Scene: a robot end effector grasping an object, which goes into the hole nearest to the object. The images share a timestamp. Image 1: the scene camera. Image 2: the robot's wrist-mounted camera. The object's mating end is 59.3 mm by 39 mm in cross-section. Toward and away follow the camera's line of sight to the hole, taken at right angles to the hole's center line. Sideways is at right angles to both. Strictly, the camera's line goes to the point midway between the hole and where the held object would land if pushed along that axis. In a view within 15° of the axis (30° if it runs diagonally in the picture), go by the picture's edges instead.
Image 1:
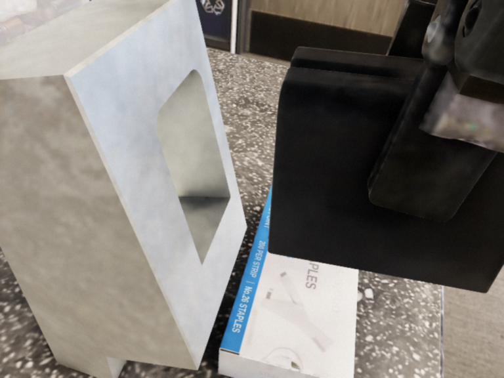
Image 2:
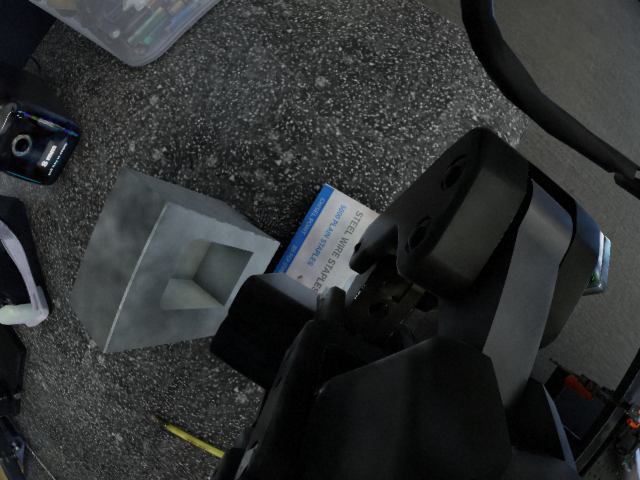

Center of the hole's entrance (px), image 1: (200, 166)
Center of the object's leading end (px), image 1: (280, 149)
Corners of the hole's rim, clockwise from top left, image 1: (198, 62), (231, 197), (201, 266), (150, 117)
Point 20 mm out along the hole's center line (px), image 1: (254, 166)
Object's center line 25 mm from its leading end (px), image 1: (357, 159)
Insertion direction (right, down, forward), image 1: [-0.96, -0.01, 0.28]
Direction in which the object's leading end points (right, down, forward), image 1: [-0.98, -0.15, 0.16]
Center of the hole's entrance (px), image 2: (209, 277)
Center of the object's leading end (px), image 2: (247, 307)
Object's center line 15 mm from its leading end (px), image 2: (273, 324)
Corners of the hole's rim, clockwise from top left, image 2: (191, 236), (254, 252), (224, 306), (155, 310)
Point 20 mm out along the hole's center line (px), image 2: (236, 299)
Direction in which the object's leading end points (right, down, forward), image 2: [-0.86, -0.50, 0.14]
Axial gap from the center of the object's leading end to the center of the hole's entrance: 29.4 mm
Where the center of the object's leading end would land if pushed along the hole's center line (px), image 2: (205, 274)
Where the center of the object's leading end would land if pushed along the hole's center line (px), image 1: (198, 150)
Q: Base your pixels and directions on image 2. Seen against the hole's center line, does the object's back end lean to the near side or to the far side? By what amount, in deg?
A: 9.8° to the far side
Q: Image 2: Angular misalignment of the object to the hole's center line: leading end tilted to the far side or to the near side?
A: Near side
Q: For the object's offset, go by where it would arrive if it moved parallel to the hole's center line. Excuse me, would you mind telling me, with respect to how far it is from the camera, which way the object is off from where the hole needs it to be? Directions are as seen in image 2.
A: Too near the camera
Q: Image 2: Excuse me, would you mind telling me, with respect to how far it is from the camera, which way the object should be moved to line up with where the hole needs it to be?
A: Farther from the camera
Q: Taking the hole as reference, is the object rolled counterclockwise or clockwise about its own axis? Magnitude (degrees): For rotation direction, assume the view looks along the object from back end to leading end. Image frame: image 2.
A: 1.6° clockwise
